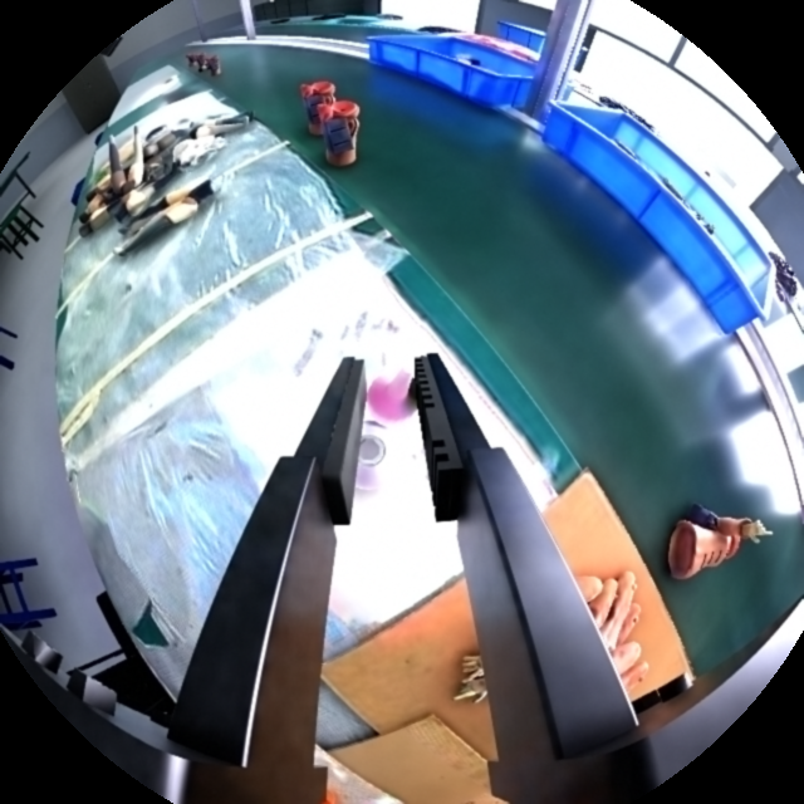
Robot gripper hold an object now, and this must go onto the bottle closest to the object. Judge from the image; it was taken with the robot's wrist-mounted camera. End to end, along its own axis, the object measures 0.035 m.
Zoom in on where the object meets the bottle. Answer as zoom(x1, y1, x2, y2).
zoom(320, 330, 480, 490)
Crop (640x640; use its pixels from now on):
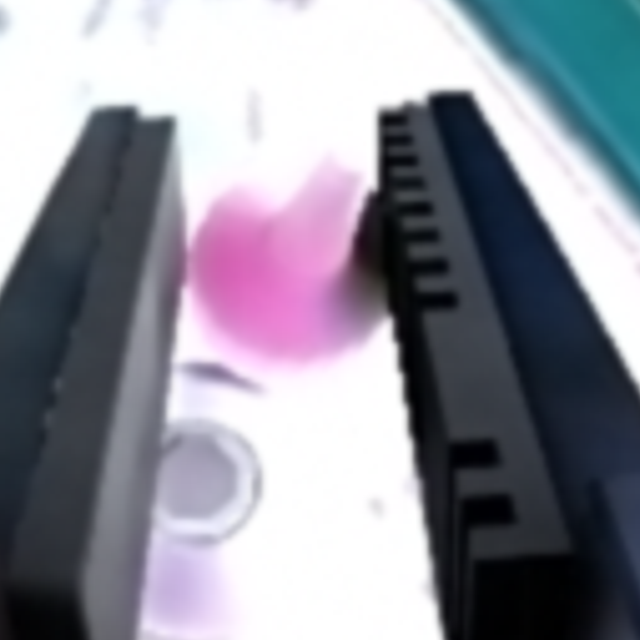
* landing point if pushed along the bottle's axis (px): (280, 371)
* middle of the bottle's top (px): (193, 476)
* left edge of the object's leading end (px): (180, 285)

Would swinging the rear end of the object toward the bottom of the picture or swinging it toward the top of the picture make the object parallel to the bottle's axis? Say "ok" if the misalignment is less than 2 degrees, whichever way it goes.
up

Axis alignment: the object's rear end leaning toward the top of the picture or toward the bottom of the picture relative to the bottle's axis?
down
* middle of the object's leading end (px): (282, 288)
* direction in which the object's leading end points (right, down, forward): [-0.14, 0.23, 0.96]

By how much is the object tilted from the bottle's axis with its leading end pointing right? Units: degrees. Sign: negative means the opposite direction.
-6

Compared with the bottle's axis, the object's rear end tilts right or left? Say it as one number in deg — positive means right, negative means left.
6
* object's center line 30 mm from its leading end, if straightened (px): (285, 147)
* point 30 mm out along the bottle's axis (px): (170, 425)

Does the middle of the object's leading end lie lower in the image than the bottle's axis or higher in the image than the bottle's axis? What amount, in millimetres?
higher, 11 mm

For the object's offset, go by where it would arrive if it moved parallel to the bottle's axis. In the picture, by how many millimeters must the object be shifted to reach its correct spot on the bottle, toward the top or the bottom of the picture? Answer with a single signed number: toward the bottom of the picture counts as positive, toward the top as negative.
+11 mm

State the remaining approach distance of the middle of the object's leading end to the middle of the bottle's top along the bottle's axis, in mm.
Can't tell exactly from nearly end-on: about 27 to 41 mm. A look from the side would settle it.
